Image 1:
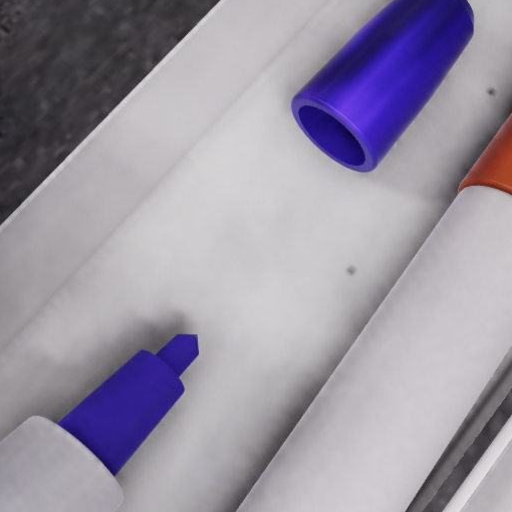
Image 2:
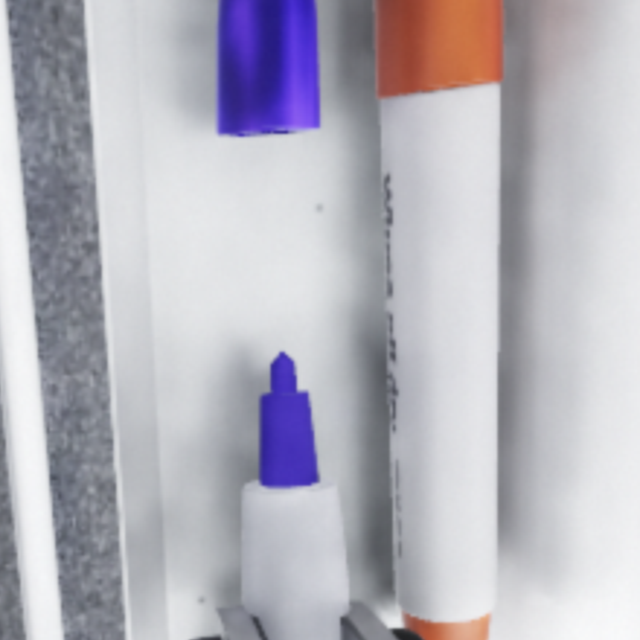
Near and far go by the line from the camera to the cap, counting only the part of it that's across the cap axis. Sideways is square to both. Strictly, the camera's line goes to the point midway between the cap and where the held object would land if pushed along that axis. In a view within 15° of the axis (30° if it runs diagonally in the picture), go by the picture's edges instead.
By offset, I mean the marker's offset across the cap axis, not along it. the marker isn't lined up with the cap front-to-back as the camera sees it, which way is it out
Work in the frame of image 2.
back, away from the camera
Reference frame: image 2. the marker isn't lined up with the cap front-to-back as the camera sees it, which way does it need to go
forward, toward the camera
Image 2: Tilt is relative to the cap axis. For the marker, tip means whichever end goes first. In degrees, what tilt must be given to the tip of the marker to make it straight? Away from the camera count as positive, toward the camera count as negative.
-8°
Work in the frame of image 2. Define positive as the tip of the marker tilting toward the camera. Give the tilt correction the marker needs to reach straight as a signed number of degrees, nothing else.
8
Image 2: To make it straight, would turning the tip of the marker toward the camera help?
Yes
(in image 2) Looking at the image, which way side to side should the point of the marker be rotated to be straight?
Right
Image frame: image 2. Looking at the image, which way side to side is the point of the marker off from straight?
Left
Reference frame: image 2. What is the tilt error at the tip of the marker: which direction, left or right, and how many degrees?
Left, 3°
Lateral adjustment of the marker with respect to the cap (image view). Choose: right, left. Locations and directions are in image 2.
Left
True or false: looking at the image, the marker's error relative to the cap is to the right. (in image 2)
True
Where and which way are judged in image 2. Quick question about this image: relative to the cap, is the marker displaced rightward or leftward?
It's displaced rightward.
